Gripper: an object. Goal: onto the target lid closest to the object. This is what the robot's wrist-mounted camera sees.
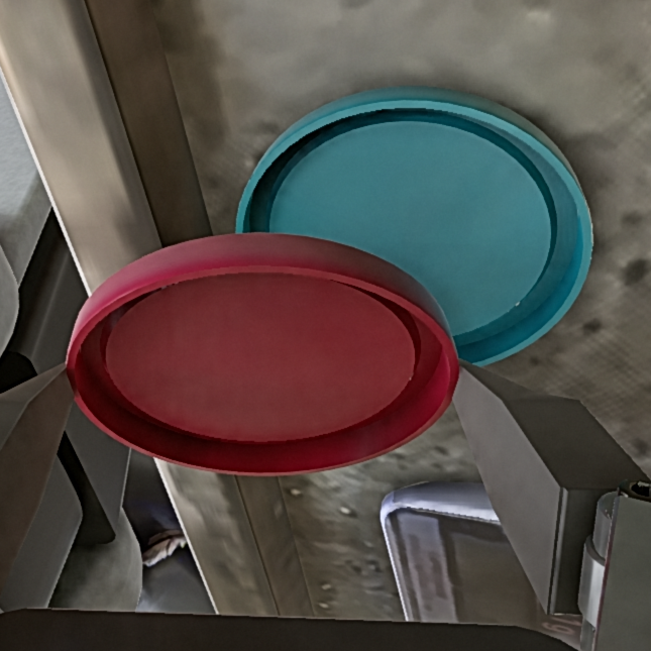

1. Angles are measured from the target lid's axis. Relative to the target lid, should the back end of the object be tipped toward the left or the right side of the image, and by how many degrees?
Toward the left side, 13 degrees
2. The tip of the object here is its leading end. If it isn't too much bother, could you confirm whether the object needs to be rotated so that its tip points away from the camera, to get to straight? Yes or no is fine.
Yes
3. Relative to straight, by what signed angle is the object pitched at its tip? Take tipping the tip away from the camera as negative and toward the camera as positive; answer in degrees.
+10°
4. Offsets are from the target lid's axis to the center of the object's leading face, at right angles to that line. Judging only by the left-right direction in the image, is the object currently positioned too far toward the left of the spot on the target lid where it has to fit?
Yes
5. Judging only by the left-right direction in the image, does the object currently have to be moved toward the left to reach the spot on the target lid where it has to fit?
No
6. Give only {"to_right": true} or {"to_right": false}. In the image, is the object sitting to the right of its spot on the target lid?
{"to_right": false}
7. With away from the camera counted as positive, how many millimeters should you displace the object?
-7 mm
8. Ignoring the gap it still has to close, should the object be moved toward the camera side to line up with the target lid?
Yes
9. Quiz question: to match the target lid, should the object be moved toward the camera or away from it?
Toward it
